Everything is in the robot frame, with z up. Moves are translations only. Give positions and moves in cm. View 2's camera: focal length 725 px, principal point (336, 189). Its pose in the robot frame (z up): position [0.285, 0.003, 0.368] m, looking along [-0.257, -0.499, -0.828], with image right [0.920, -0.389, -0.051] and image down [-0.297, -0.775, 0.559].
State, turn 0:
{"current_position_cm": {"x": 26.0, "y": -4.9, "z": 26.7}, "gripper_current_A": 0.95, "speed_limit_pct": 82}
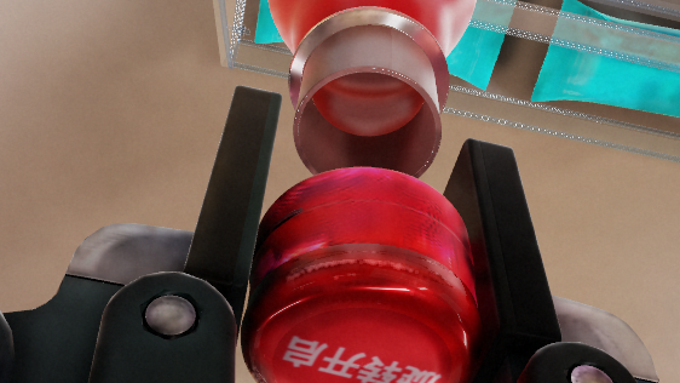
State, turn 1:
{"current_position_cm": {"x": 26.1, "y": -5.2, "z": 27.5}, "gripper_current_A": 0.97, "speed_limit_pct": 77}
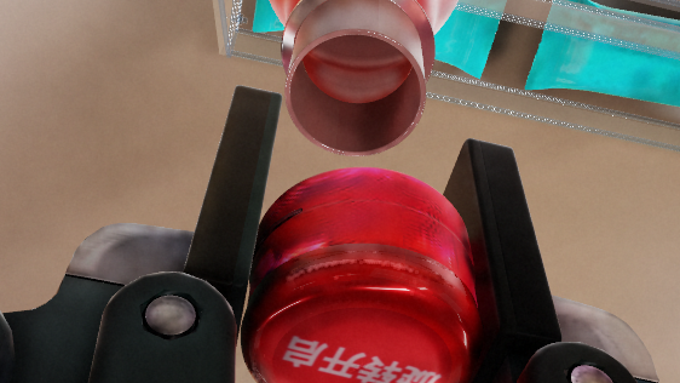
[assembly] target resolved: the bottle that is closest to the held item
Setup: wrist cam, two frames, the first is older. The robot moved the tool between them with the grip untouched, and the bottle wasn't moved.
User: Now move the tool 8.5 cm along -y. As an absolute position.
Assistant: {"x": 26.1, "y": -13.7, "z": 27.5}
